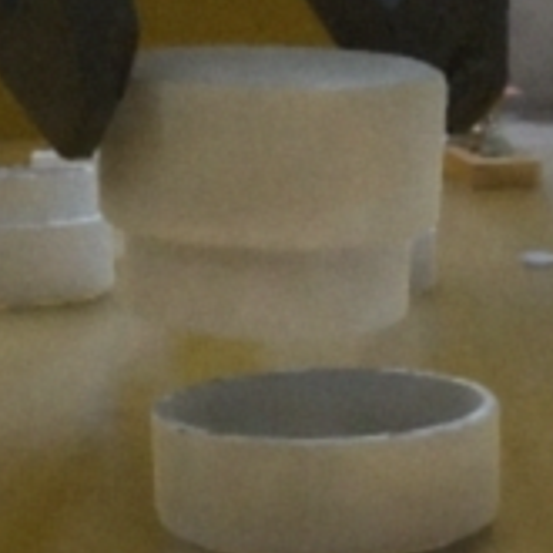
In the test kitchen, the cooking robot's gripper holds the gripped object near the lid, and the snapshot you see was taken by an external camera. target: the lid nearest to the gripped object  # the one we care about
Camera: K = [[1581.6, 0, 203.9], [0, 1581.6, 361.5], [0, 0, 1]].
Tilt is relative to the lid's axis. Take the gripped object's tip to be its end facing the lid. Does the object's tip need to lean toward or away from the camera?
It needs to lean toward the camera.

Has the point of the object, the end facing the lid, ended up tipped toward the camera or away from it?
Away from it

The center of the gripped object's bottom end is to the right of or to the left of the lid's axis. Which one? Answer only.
left

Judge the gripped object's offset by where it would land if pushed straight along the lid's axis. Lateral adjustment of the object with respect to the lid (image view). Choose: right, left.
Right

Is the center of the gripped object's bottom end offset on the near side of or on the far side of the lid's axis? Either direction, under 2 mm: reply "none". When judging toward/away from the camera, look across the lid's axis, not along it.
far side

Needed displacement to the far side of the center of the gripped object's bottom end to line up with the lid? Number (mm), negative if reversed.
-8

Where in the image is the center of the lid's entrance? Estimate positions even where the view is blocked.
[323, 400]

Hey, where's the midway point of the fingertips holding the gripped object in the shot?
[287, 110]

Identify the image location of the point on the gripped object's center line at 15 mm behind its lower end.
[269, 155]

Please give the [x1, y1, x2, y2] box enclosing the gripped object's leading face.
[123, 268, 406, 340]

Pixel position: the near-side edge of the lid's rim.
[327, 438]

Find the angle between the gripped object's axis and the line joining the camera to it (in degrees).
76

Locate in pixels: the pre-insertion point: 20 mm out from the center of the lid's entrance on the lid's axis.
[317, 195]

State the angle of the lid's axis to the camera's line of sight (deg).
78

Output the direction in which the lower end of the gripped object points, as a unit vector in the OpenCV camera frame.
[-0.02, 0.96, 0.29]

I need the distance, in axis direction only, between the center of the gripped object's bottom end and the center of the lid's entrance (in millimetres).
9

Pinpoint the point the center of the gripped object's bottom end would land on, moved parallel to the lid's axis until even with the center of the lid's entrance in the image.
[267, 385]

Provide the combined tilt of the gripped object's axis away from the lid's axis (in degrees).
7
